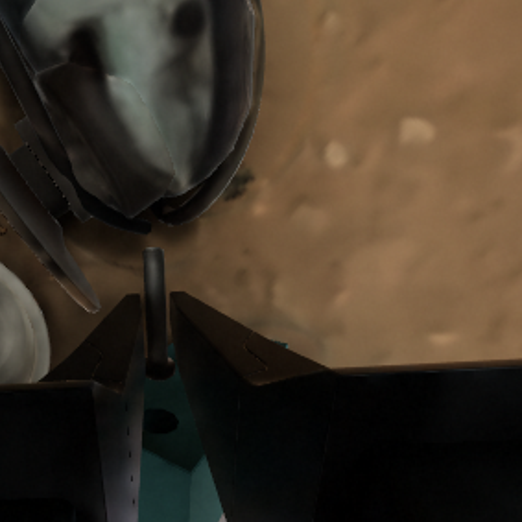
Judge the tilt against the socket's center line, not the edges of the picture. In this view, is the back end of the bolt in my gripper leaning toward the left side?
Yes
